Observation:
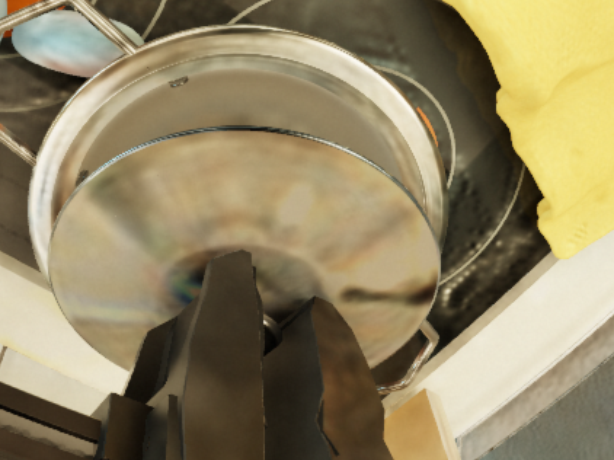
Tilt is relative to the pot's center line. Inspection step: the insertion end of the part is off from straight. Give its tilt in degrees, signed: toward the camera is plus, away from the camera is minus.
10.9°
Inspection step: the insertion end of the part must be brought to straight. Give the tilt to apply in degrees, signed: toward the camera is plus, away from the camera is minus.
-10.9°
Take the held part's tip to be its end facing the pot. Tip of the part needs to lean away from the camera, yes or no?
Yes
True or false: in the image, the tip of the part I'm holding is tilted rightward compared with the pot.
True
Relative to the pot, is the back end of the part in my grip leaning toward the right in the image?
No
